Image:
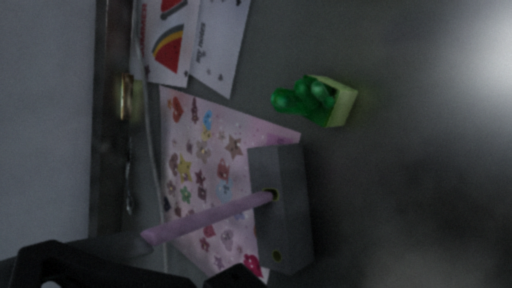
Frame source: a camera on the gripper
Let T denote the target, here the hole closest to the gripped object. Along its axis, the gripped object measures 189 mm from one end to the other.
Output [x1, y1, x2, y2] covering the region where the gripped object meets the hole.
[190, 140, 290, 240]
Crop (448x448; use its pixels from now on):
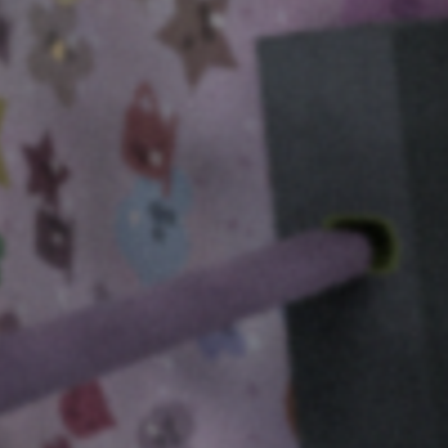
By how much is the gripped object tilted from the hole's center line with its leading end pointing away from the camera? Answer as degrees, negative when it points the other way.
4.7
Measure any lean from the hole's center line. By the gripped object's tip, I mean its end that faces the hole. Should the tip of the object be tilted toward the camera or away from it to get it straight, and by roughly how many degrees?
Toward the camera, 4.7°
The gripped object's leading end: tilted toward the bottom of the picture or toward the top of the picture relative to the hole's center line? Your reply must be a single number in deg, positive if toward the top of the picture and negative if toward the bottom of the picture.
1.5
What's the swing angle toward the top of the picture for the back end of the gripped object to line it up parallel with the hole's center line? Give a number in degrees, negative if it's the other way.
1.5
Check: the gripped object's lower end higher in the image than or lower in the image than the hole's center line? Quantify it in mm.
0.1 mm lower
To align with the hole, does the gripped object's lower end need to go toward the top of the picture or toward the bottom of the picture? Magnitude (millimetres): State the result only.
0.1 mm up
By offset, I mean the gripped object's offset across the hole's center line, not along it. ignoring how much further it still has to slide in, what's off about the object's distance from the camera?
it's too far
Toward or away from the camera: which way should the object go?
Toward the camera
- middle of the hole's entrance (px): (359,243)
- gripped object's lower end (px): (345,249)
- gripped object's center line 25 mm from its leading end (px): (253,281)
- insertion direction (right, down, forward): [0.70, -0.09, 0.71]
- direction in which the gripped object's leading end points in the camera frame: [0.63, -0.09, 0.77]
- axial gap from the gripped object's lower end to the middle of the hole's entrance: 1.9 mm
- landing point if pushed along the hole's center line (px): (352,246)
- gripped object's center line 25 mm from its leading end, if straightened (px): (244,279)
